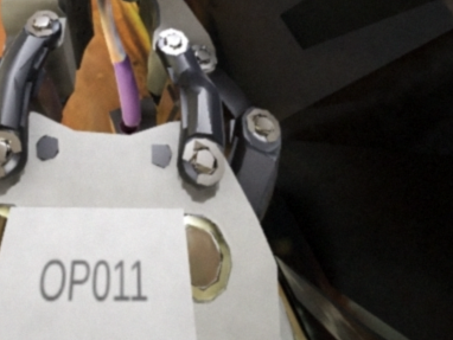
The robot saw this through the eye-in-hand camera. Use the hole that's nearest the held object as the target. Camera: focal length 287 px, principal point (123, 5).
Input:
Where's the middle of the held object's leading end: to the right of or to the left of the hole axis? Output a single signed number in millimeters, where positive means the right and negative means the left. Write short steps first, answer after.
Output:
Leading end at (132, 118), hole at (129, 125)
Gap along the axis ≈ 0.5 mm
Pushed straight in, it lands at (132, 119)
Its miss has a component of 3.7 px to the right
Scale that way ≈ 1.42 px/mm
Offset = 3.7 / 1.42 = 2.6 mm
=> 2.6

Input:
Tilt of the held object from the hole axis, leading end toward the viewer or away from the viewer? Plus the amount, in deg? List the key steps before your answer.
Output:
If it were straight, the held object would be seen about 30° from end-on
It's seen about 31° from end-on
Its tail end leans 31 - 30 = 1° away from the viewer, so its leading end points toward the viewer
=> toward, 1 degree

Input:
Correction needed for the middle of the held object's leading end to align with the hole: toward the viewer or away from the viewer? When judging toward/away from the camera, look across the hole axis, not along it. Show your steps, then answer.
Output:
Leading end at (132, 118), hole at (129, 125)
Gap along the axis ≈ 0.5 mm
Pushed straight in, it lands at (132, 119)
Its miss has a component of 5.4 px away from the viewer
Scale that way ≈ 1.33 px/mm
Offset = 5.4 / 1.33 = 4.1 mm
=> toward

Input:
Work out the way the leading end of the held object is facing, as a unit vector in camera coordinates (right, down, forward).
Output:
[0.08, 0.79, 0.60]

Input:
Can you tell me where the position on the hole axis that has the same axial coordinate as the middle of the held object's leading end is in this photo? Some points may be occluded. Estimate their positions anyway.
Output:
(129, 124)
